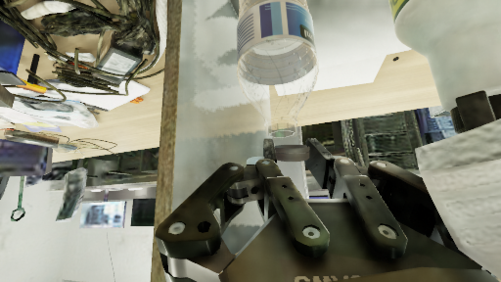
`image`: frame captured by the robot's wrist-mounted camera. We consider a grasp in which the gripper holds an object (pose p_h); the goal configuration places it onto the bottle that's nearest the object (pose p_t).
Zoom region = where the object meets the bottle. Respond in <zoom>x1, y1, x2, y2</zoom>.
<zoom>240, 90, 340, 190</zoom>
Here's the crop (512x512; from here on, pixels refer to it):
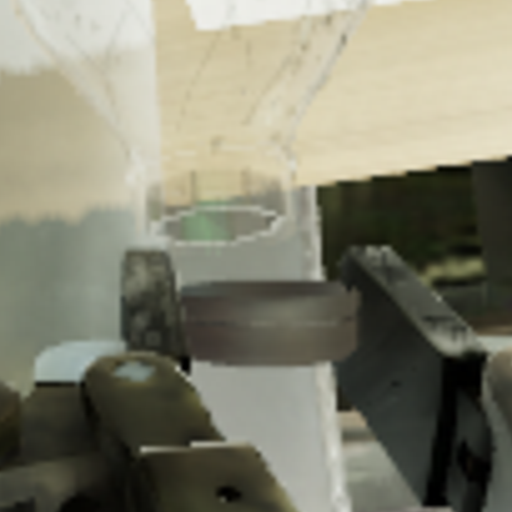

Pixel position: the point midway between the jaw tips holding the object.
(251, 304)

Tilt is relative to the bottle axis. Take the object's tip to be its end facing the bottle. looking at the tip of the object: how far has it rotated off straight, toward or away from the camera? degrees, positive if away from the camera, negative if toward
-19°

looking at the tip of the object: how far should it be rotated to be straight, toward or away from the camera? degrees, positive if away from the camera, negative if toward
+19°

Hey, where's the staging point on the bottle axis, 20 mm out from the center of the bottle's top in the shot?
(225, 358)

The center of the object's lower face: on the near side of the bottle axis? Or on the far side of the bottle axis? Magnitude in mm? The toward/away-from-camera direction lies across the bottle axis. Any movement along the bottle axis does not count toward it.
Unclear from this view: probably between 5.0 mm to the near side and 7.0 mm to the far side. I'd look again from closer, or from another side.

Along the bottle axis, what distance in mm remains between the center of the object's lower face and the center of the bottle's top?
10.5 mm

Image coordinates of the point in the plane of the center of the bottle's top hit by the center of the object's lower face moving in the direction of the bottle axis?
(257, 219)

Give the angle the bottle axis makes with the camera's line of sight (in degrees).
74

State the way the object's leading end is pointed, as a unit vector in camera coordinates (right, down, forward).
[-0.03, -1.00, -0.08]

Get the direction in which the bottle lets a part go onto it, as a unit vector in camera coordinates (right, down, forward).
[-0.04, -0.97, 0.25]

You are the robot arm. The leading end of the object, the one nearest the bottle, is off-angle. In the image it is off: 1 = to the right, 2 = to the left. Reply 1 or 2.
1

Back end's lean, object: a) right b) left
b

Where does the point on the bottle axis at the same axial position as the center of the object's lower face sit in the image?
(220, 295)

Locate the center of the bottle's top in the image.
(215, 227)

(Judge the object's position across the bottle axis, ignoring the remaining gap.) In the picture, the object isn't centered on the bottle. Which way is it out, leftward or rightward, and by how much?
Rightward, 6.3 mm

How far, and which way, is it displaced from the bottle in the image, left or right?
6.3 mm right

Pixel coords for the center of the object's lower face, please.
(263, 288)
